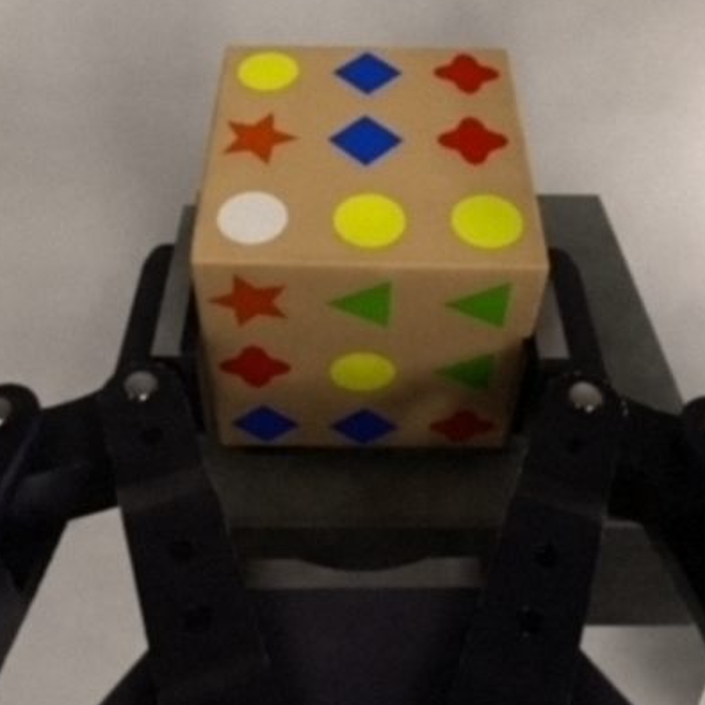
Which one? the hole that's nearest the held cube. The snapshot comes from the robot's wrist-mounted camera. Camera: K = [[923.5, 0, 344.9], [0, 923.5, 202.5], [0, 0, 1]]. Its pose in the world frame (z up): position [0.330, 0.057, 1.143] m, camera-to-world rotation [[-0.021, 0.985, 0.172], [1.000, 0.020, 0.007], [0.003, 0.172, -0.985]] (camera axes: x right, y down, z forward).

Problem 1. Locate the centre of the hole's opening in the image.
(374, 350)
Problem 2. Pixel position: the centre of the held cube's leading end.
(361, 333)
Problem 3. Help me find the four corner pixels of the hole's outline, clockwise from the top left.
(255, 266), (484, 268), (524, 455), (235, 454)
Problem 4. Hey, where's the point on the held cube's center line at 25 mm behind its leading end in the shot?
(362, 255)
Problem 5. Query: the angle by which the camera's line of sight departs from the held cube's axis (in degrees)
36
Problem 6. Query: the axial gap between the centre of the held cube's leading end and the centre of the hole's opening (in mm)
8
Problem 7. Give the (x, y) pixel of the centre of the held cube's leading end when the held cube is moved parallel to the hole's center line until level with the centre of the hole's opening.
(360, 359)
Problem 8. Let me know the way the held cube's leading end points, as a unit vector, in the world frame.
[0.81, 0.02, -0.59]
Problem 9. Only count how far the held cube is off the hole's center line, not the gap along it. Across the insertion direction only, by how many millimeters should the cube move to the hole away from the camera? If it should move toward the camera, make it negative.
+3 mm
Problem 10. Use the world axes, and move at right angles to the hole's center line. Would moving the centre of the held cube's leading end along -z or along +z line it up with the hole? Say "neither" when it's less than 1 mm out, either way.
-z
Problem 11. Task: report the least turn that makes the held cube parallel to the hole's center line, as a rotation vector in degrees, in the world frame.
[-1, -11, -1]
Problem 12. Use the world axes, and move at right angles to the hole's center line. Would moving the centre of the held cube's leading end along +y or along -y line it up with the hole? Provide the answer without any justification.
+y
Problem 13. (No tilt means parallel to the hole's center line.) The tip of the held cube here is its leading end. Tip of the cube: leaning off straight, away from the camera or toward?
Away
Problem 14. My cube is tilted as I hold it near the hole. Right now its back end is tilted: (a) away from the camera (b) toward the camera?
b
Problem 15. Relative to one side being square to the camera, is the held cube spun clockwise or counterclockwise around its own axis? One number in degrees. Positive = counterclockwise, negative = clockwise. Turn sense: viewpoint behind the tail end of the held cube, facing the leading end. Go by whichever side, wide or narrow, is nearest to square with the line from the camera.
1
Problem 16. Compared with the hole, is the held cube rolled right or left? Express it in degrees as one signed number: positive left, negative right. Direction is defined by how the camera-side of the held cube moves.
1
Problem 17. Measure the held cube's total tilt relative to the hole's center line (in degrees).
11
